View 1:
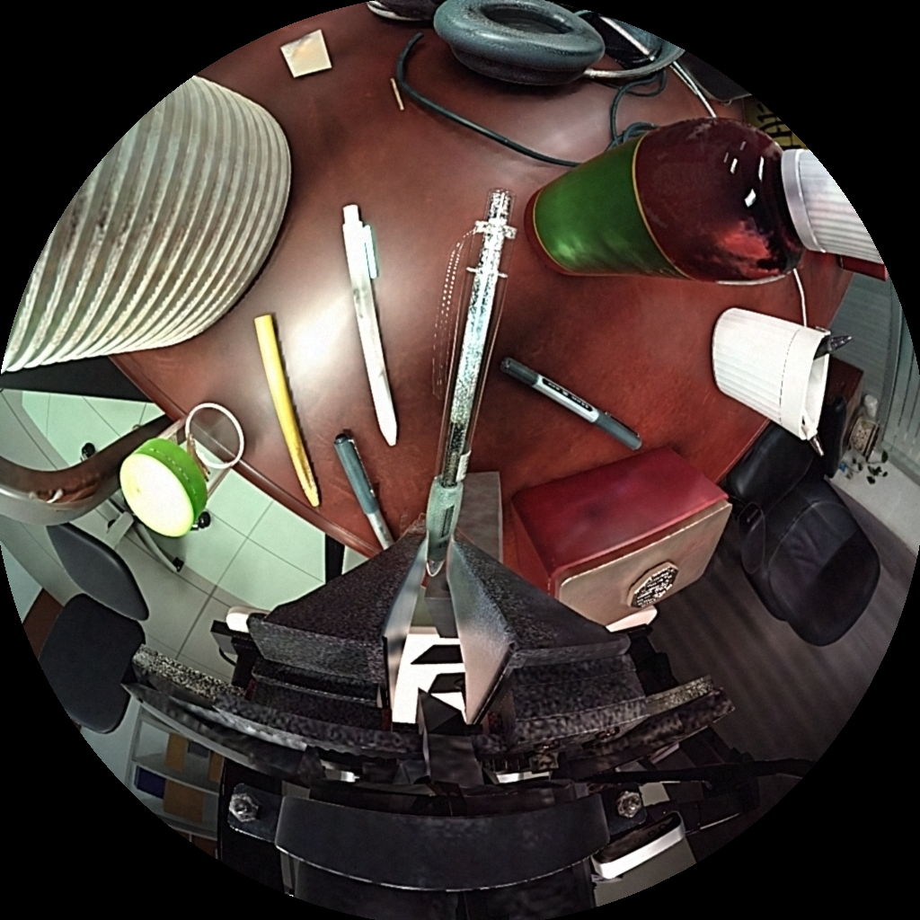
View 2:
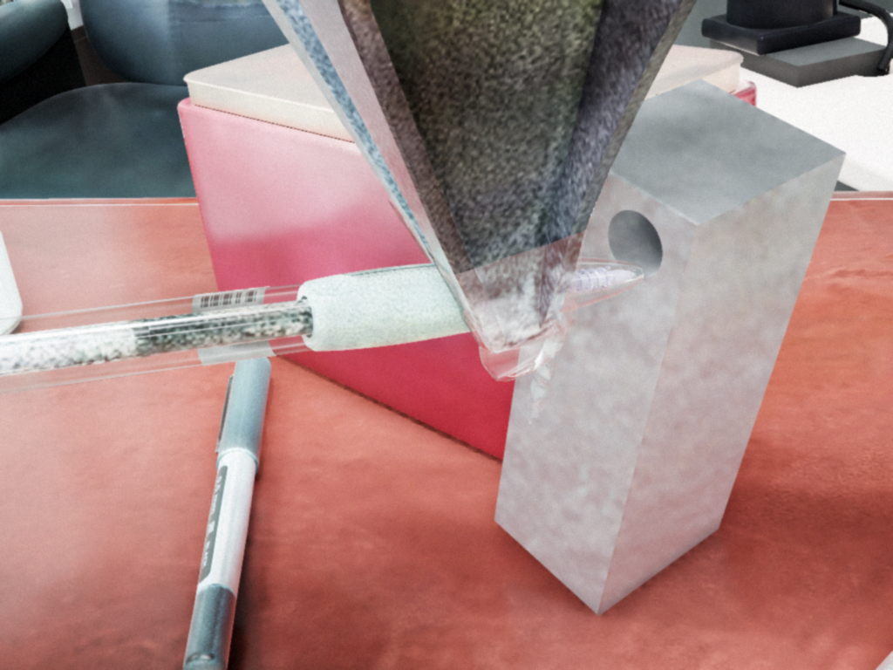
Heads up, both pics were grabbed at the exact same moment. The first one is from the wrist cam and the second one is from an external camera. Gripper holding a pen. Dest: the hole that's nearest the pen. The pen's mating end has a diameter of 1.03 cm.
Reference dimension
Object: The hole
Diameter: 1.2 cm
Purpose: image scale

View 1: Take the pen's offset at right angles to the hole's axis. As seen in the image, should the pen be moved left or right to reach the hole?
Right

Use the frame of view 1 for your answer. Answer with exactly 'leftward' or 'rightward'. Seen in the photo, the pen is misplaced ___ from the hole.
leftward

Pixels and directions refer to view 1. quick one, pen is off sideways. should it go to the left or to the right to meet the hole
to the right

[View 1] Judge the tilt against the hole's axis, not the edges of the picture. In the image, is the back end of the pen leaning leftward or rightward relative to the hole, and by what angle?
Rightward, 14°

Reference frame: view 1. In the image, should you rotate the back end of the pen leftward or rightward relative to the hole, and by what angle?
Leftward, 14°

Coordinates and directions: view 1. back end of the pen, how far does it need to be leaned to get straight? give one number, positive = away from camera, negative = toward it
+11°

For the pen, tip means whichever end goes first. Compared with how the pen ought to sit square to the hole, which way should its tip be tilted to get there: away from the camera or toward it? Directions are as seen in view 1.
Toward it

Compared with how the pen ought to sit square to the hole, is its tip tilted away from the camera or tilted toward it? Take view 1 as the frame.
Away from the camera
